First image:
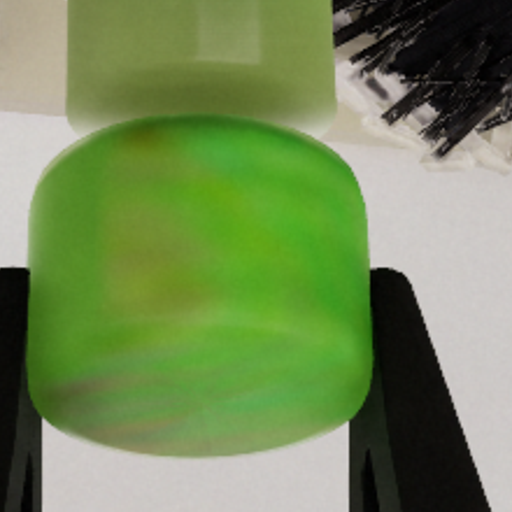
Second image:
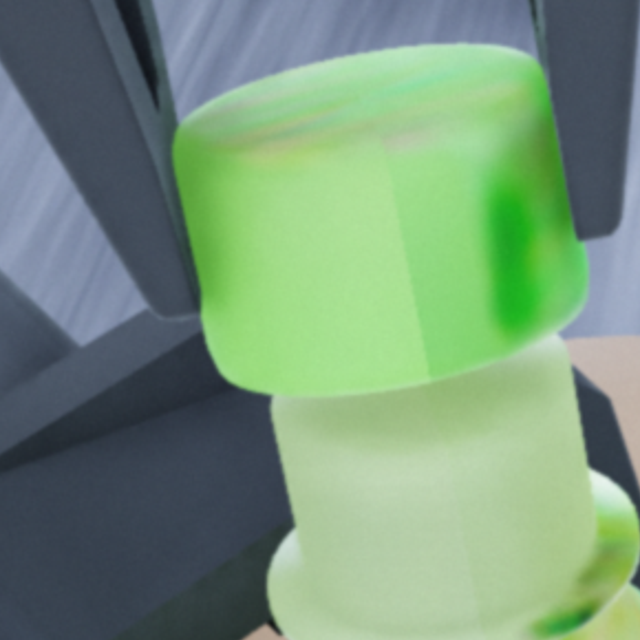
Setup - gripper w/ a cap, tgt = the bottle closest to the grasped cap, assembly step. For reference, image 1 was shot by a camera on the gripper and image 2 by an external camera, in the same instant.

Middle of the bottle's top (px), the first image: (202, 116)
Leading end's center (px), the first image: (198, 207)
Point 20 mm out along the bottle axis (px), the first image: (204, 330)
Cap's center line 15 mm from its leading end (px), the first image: (200, 357)
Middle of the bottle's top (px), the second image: (420, 380)
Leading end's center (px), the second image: (402, 324)
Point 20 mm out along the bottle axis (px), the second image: (374, 159)
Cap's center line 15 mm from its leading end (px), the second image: (365, 142)
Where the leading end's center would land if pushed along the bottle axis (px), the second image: (419, 403)
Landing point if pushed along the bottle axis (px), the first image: (198, 133)
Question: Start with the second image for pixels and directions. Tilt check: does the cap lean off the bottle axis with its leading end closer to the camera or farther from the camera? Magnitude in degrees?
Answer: Closer, 10°
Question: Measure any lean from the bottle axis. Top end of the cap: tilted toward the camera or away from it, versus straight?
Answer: Away
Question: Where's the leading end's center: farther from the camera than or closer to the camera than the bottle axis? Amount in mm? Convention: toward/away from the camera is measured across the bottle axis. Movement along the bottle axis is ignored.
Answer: Closer, 3.7 mm
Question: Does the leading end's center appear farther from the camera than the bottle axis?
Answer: No
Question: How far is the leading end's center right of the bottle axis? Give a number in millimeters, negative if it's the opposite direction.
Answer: -0.4
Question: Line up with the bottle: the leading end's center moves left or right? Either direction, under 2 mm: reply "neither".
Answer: neither
